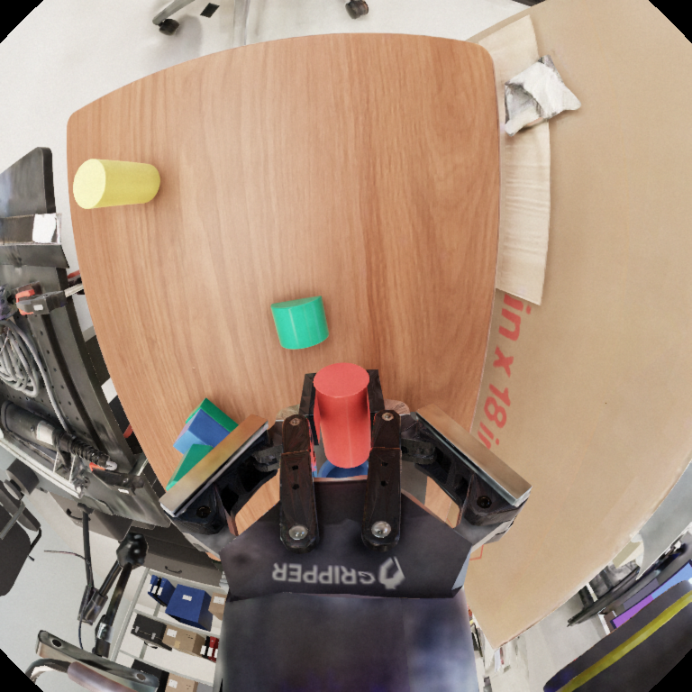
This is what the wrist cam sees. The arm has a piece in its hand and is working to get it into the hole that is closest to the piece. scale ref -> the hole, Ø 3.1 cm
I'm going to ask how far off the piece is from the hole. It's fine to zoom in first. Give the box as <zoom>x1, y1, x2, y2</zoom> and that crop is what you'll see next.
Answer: <zoom>250, 320, 450, 520</zoom>
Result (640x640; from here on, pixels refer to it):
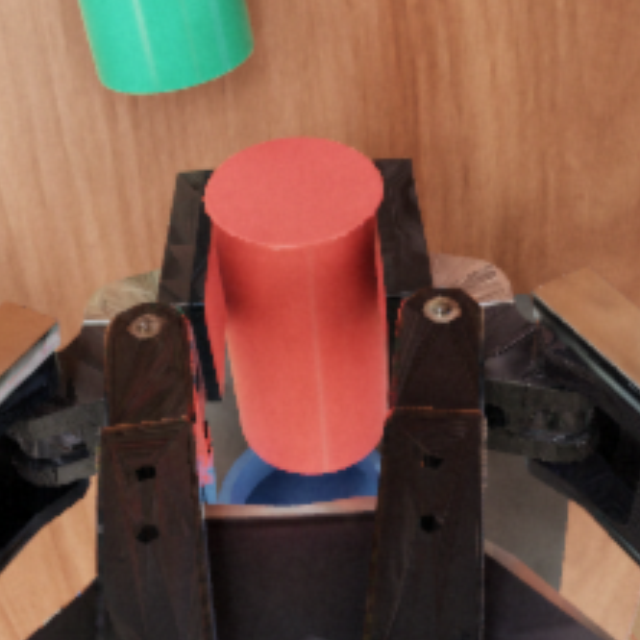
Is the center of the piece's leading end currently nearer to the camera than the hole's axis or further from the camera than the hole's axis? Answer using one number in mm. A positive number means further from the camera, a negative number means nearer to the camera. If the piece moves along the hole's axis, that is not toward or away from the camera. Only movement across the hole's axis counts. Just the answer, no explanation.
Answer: 16.9
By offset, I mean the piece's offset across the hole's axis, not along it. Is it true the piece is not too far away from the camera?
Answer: No
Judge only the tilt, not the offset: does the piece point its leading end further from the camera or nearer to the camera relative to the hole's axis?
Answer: nearer
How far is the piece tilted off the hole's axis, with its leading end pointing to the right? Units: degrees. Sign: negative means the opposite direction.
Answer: -6
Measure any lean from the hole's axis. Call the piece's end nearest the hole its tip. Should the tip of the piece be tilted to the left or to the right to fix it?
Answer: The tip should be tilted to the right.
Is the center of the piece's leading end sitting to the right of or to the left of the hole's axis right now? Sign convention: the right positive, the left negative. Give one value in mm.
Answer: 6.3
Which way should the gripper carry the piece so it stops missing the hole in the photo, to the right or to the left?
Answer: It should carry it to the left.
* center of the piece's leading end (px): x=314, y=417
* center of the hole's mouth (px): x=306, y=500
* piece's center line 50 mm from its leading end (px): x=297, y=236
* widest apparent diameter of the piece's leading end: 146 px
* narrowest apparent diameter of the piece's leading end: 111 px
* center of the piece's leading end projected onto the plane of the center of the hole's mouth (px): x=316, y=423
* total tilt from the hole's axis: 8°
